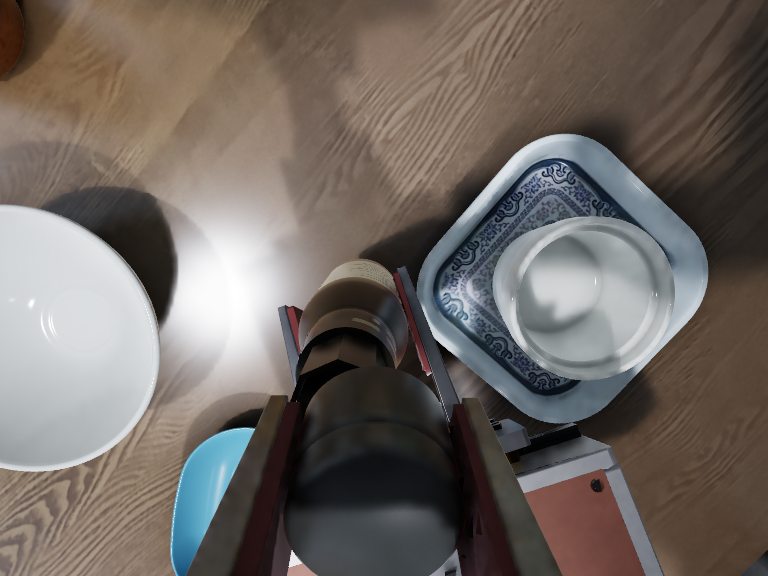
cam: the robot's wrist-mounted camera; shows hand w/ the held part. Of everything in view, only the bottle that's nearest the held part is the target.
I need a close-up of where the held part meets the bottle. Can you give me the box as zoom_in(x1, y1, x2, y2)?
zoom_in(220, 236, 560, 576)
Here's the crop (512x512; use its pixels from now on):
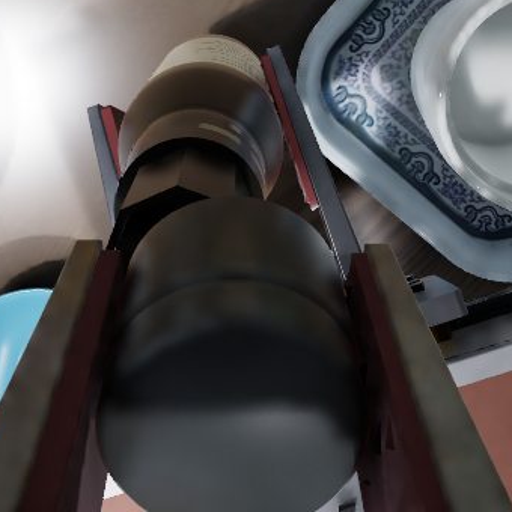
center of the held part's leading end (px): (232,293)
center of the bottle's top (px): (180,262)
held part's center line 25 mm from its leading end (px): (233,426)
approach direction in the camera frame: [-0.02, -0.16, 0.99]
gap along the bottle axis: 12 mm
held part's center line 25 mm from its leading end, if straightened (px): (232,399)
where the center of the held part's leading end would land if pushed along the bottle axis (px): (232,259)
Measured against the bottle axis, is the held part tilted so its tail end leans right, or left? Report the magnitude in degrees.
right, 1°
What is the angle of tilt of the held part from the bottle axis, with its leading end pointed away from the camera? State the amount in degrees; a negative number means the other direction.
-8
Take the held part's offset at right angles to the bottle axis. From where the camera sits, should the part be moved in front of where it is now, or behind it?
behind
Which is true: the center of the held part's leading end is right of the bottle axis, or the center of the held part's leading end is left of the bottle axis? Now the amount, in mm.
right, 8 mm
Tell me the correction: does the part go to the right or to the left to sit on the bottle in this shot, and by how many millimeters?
To the left, 8 millimeters
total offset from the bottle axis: 8 mm
